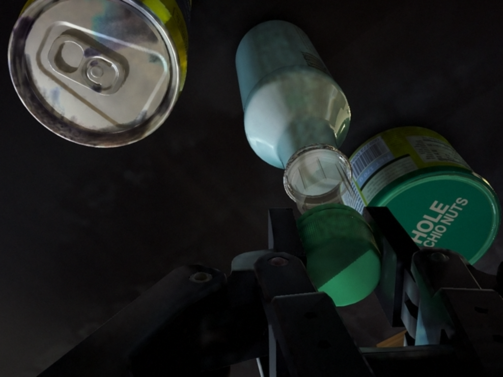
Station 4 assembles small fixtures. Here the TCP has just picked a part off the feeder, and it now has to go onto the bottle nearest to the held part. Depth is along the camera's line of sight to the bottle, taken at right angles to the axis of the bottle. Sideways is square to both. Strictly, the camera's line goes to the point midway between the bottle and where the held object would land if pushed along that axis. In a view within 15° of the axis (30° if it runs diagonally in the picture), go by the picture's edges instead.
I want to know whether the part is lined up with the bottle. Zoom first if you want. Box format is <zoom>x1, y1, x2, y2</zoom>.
<zoom>230, 150, 390, 310</zoom>
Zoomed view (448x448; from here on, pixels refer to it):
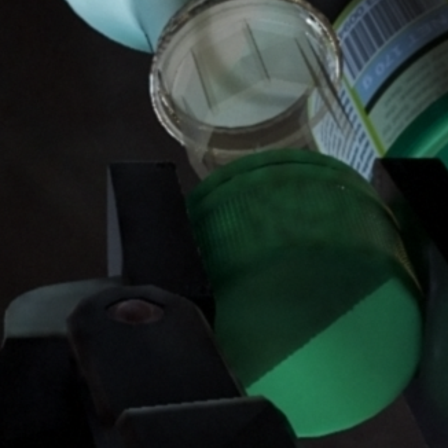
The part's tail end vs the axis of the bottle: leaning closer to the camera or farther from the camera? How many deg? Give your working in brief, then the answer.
Leading end at (278, 244)
10 mm back along its center line: (293, 294)
If it were straight, that would be at (297, 301)
The difference has a component of 7.3 px closer to the camera
At about 7.19 px/mm, that's 7.3 / 7.19 = 1.0 mm
Its tail end leans asin(1.0 / 10) = 6° that way, so its leading end points farther from the camera
Answer: closer, 6 deg
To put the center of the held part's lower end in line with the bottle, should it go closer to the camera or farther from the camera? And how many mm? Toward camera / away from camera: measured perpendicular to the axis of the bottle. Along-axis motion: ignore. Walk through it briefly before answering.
Leading end at (278, 244), bottle at (273, 149)
Gap along the axis ≈ 20.6 mm
Pushed straight on, it lands at (244, 144)
Its miss has a component of 13.8 px closer to the camera
Scale that way ≈ 6.59 px/mm
Offset = 13.8 / 6.59 = 2.1 mm
Answer: farther, 2.1 mm
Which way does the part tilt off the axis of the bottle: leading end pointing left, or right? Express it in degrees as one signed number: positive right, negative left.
1
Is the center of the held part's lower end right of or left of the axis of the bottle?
left
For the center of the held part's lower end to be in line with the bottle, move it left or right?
right
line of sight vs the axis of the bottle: 36 deg
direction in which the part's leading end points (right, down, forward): [-0.03, -0.45, 0.89]
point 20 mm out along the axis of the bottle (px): (309, 246)
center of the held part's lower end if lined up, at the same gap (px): (310, 249)
